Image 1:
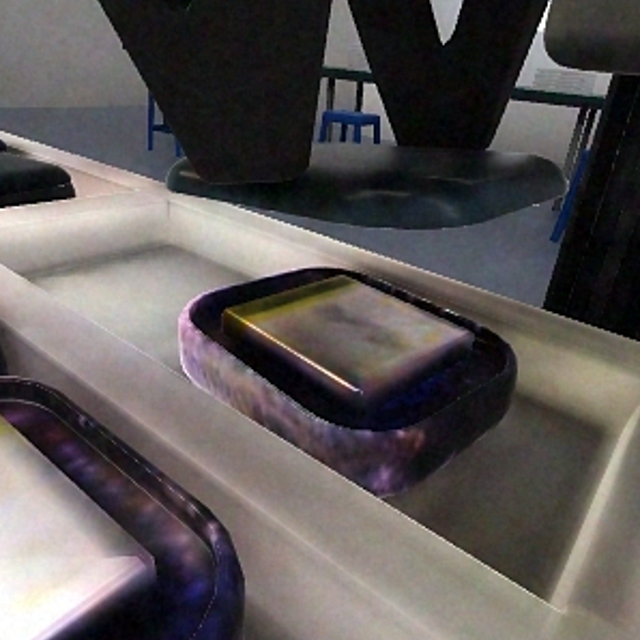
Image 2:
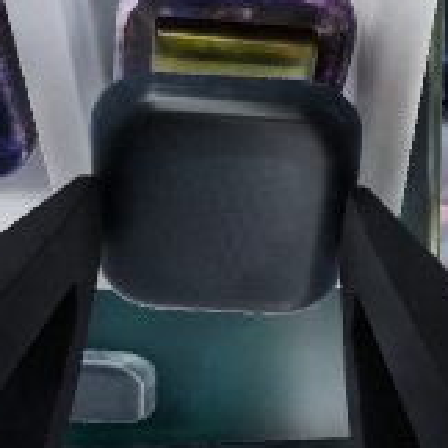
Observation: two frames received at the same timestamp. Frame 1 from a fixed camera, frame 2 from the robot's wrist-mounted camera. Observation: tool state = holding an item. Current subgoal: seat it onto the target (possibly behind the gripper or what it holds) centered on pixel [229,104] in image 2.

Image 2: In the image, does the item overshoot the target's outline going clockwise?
No.
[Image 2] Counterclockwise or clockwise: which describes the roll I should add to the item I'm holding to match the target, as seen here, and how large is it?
Clockwise, 3°.
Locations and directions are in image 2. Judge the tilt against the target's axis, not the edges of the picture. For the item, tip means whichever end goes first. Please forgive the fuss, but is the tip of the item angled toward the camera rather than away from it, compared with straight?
No
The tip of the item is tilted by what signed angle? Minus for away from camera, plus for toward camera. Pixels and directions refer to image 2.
-6°
